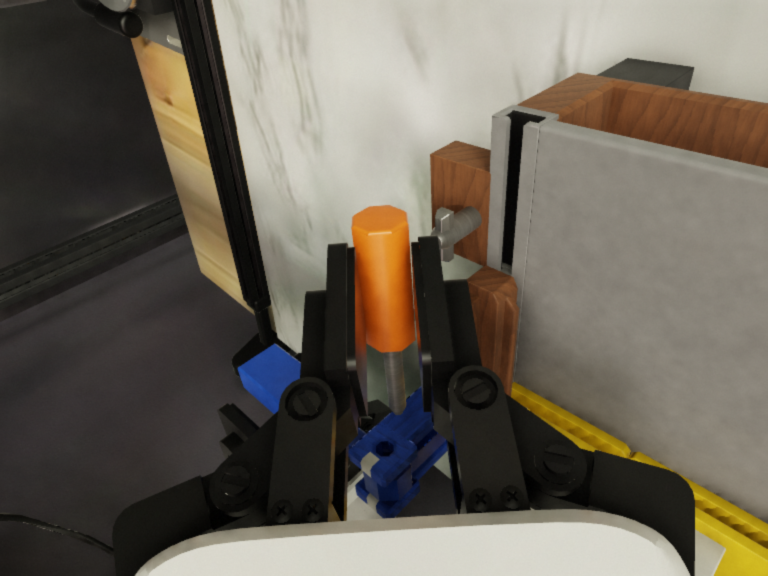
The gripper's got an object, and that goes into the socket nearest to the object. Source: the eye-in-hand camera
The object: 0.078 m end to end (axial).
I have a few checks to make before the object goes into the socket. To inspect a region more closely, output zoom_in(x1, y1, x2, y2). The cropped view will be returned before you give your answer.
zoom_in(290, 330, 450, 490)
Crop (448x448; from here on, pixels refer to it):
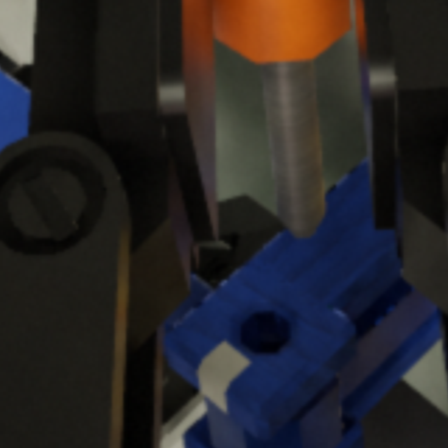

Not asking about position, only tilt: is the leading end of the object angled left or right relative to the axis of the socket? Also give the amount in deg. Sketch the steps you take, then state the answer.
Leading end at (303, 231)
30 mm back along its center line: (286, 55)
If it were straight, that would be at (289, 57)
The difference has a component of 2.5 px left
At about 8.83 px/mm, that's 2.5 / 8.83 = 0.3 mm
Its back end leans asin(0.3 / 30) = 1° that way, so its leading end points right
Answer: right, 1°

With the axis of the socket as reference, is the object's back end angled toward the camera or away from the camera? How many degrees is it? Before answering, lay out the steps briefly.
Leading end at (303, 231)
30 mm back along its center line: (286, 55)
If it were straight, that would be at (289, 57)
The difference has a component of 2.6 px away from the camera
At about 6.17 px/mm, that's 2.6 / 6.17 = 0.4 mm
Its back end leans asin(0.4 / 30) = 1° that way, so its leading end points toward the camera
Answer: away, 1°

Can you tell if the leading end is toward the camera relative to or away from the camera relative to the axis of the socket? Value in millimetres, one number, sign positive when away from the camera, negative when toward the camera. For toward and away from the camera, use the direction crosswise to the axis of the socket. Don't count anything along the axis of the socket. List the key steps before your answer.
Leading end at (303, 231), socket at (264, 327)
Gap along the axis ≈ 16.5 mm
Pushed straight in, it lands at (310, 313)
Its miss has a component of 9.0 px away from the camera
Scale that way ≈ 6.36 px/mm
Offset = 9.0 / 6.36 = 1.4 mm
Answer: +1.4
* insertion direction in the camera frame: [0.07, 0.79, 0.61]
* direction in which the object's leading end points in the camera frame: [0.08, 0.80, 0.60]
